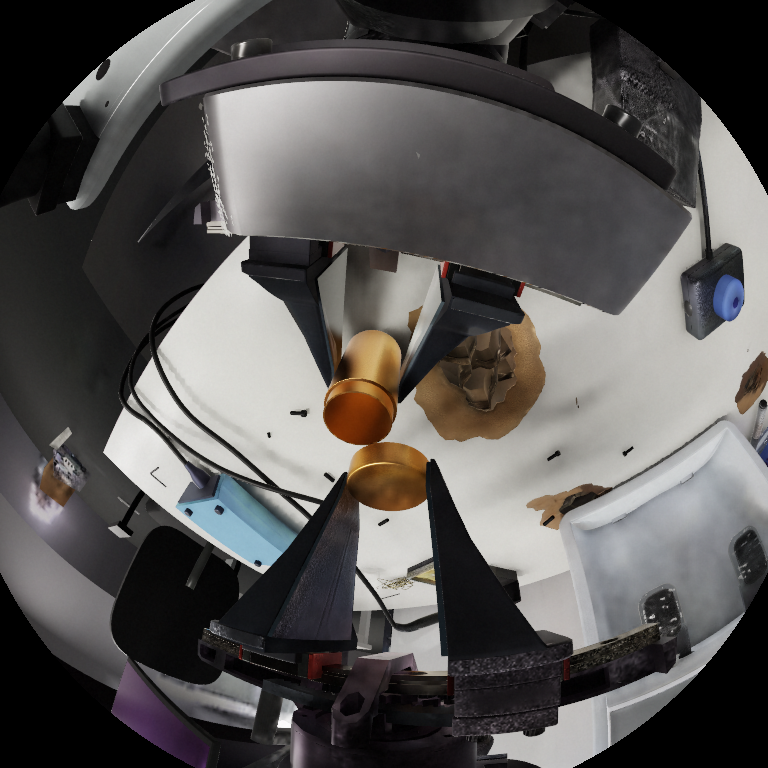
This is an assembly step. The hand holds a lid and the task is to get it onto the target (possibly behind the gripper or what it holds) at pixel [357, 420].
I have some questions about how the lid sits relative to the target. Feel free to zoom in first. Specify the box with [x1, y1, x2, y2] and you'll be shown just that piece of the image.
[300, 340, 510, 550]
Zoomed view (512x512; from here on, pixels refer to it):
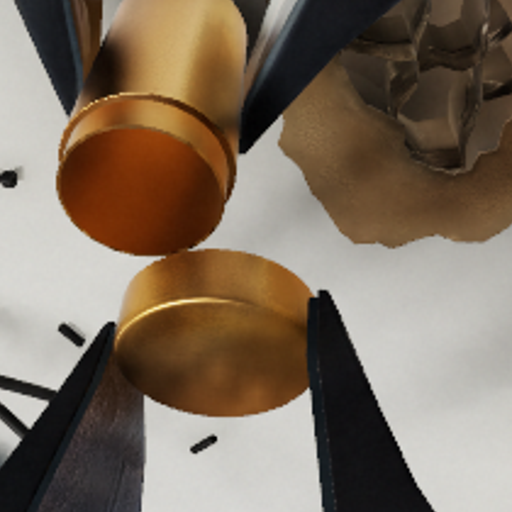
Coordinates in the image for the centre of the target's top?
x=139, y=195
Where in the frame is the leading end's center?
x=220, y=317
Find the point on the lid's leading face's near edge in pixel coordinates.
x=236, y=249
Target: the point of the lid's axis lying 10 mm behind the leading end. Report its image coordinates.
x=215, y=364
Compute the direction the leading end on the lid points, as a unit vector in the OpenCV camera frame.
[0.09, -0.55, 0.83]
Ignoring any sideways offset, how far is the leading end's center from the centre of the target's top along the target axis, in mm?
16.4 mm
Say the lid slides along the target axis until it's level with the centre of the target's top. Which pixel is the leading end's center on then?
x=226, y=250
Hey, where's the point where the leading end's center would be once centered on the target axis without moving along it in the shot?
x=123, y=261
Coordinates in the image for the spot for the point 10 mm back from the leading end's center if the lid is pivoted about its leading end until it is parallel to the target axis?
x=215, y=364
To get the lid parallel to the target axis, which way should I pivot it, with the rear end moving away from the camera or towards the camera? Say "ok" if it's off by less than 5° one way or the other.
ok
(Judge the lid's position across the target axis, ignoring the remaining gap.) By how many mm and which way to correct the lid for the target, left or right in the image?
17.1 mm left
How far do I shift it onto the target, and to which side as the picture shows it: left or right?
17.1 mm to the left
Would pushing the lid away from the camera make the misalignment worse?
Yes
